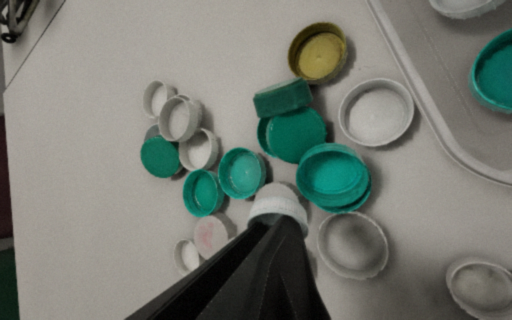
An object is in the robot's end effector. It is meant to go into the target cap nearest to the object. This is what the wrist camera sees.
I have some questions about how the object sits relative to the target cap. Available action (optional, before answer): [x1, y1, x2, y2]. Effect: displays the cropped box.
[180, 40, 400, 260]
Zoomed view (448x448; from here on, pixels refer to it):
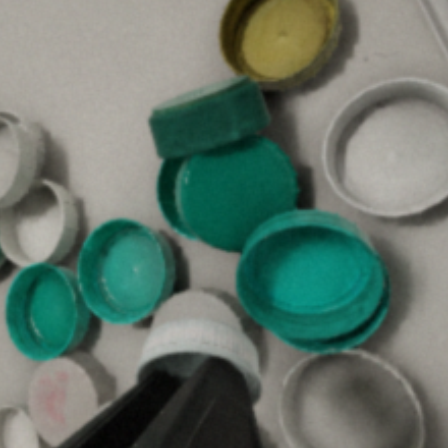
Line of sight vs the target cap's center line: 36°
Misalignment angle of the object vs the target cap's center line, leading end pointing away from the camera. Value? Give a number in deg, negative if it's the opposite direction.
-11
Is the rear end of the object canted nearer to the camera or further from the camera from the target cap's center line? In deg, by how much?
Further, 11°
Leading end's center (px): (200, 349)
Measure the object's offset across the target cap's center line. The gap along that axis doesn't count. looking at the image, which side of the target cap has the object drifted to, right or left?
left
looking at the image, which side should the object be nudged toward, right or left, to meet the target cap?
right
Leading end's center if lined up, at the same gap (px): (311, 377)
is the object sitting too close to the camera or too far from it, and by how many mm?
too close to the camera, 4.1 mm
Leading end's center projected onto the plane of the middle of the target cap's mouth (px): (218, 266)
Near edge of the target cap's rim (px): (315, 227)
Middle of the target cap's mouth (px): (306, 286)
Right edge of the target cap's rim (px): (380, 293)
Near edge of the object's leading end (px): (199, 314)
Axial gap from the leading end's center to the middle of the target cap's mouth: 34.7 mm
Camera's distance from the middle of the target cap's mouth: 14.3 cm
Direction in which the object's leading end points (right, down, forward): [0.14, -0.68, 0.72]
